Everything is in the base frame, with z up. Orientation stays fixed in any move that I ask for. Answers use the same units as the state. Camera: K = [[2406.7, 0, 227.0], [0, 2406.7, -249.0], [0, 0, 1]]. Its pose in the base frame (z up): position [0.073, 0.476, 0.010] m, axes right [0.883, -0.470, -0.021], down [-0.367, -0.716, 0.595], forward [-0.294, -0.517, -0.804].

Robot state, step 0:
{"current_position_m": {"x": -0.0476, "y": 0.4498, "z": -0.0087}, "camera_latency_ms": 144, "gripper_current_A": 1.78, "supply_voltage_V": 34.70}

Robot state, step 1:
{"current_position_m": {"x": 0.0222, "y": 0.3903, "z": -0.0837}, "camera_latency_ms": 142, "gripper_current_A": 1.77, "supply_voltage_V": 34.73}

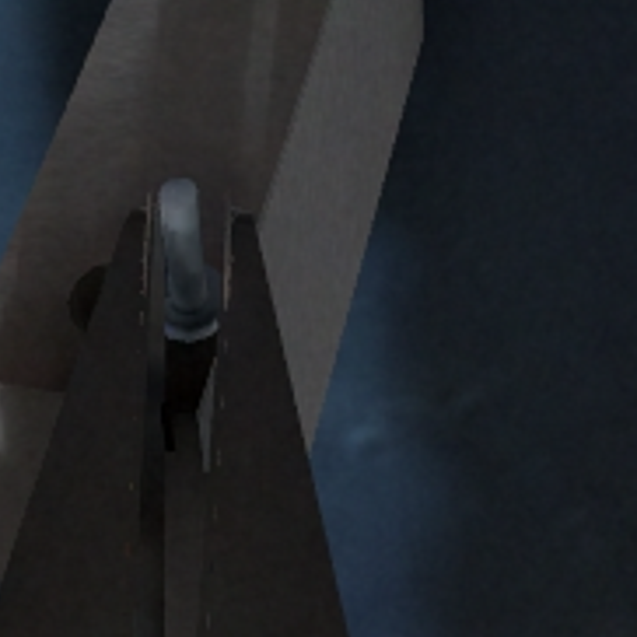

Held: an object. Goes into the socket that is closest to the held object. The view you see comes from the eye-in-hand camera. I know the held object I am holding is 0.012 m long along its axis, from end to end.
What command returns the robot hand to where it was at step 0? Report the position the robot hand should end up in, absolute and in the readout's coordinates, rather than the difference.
{"x": -0.0476, "y": 0.4498, "z": -0.0087}
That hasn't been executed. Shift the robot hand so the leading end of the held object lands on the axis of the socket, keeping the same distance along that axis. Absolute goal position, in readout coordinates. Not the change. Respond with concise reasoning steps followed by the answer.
Now at {"x": 0.0222, "y": 0.3903, "z": -0.0837}
Move by {"x": -0.0041, "y": 0.0018, "z": -0.0023}
x: 0.0222 - 0.0041 = 0.0181
y: 0.3903 + 0.0018 = 0.3921
z: -0.0837 - 0.0023 = -0.0860
Answer: {"x": 0.0181, "y": 0.3921, "z": -0.0860}
